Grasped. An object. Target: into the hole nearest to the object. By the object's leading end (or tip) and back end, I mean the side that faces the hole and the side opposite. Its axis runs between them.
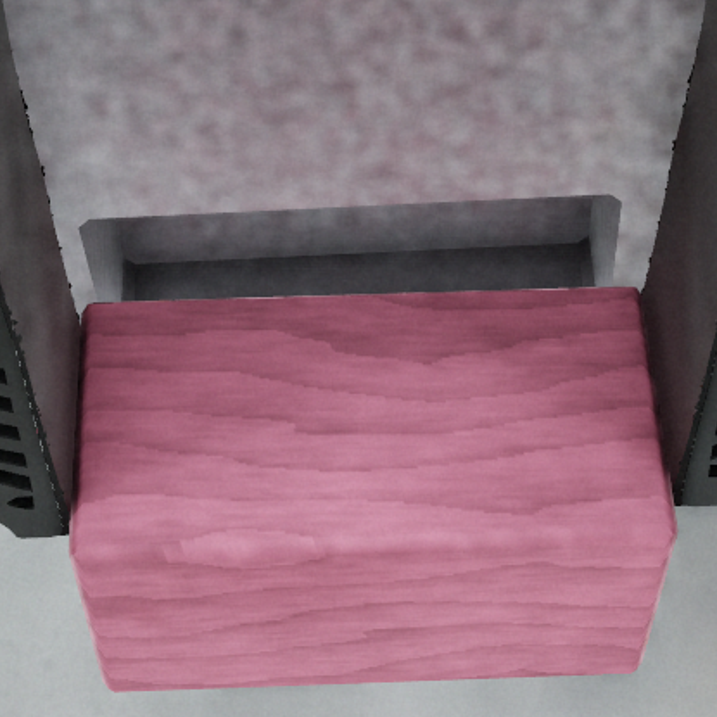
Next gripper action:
Twist the object 2° anticlockwise, as seen from its back end. Move the object 0.6 mm to the left and 3.9 mm away from the viewer. Then slide it straight in.
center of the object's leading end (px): (362, 371)
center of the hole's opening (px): (355, 294)
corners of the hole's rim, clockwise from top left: (76, 219), (622, 193), (603, 361), (119, 384)
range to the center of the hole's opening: 24.1 cm
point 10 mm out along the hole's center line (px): (357, 359)

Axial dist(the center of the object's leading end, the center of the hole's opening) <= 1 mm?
no
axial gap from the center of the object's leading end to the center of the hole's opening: 14.4 mm
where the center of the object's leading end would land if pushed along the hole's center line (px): (359, 276)
